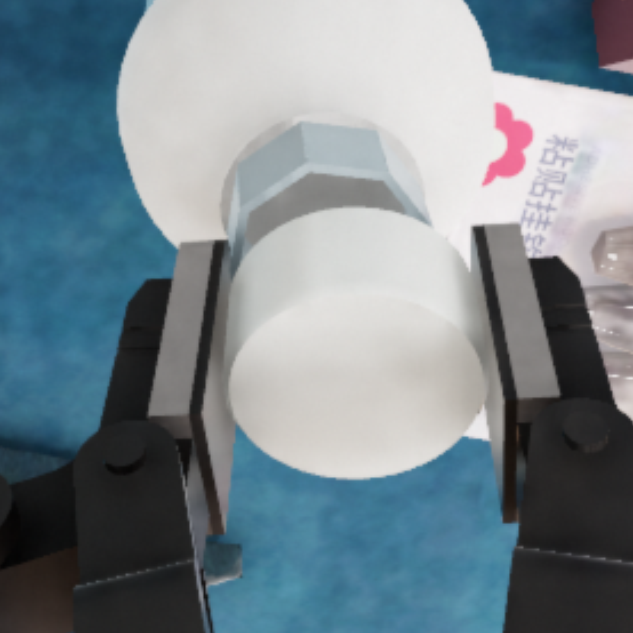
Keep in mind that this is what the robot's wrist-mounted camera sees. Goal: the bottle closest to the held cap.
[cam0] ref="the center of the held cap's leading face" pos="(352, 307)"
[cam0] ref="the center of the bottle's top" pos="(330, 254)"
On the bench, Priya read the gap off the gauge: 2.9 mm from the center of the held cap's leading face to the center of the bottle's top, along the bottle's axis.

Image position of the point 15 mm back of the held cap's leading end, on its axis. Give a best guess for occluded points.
(355, 379)
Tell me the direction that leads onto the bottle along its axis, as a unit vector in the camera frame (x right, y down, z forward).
[-0.06, -0.46, 0.89]
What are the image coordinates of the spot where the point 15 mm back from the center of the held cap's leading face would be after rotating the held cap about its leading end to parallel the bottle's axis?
(363, 369)
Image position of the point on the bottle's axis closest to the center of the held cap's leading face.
(332, 264)
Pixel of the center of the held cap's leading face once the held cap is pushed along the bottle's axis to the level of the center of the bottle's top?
(350, 296)
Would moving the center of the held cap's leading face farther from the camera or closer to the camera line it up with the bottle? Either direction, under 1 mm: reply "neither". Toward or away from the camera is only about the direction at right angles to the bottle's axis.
Closer
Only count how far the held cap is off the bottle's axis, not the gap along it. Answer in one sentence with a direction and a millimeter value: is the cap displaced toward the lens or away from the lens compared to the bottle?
It is displaced 7.8 mm away from the lens.
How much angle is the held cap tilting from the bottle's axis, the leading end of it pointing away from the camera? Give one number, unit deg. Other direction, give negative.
-6.0
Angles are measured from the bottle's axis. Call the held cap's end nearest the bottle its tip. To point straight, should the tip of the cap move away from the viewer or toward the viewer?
away
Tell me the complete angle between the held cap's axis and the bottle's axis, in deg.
7.7°
